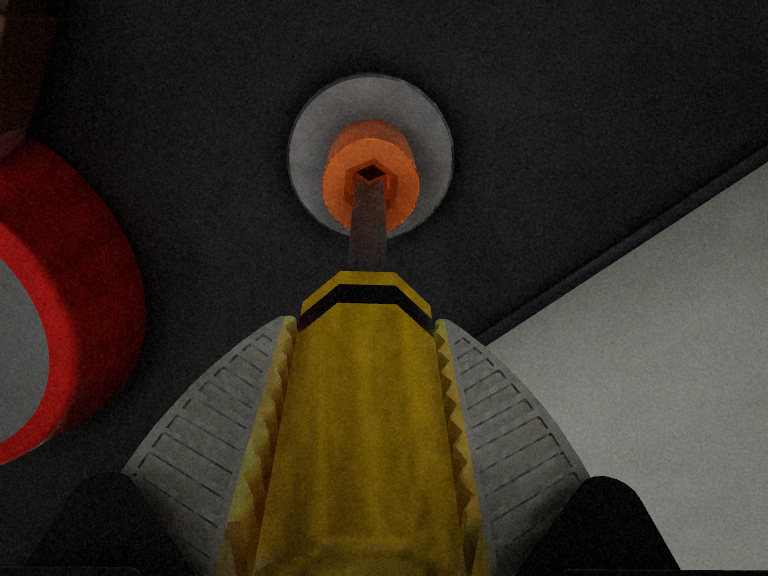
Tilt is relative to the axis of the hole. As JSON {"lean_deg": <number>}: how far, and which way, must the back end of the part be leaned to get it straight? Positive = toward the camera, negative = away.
{"lean_deg": 7}
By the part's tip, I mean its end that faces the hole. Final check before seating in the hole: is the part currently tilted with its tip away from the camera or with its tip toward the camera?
It is tilted with its tip 7° toward the camera.
